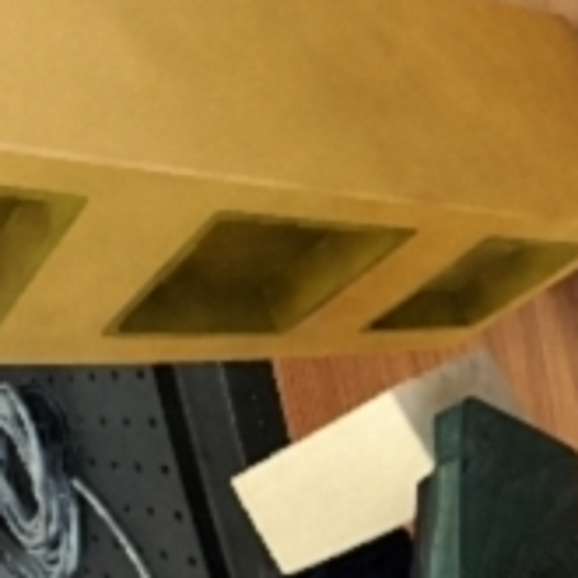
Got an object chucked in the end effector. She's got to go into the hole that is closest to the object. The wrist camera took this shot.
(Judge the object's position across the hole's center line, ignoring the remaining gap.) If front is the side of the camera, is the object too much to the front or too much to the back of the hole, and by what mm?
Too much to the front, 3.2 mm.
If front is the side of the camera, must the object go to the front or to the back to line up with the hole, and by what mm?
To the back, 3.2 mm.
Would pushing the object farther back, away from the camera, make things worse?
No
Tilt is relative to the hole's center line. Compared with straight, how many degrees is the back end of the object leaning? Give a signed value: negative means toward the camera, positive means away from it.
+9°
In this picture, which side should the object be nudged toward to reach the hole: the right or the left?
It should be nudged toward the left.
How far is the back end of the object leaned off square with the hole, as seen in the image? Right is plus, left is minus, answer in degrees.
10°
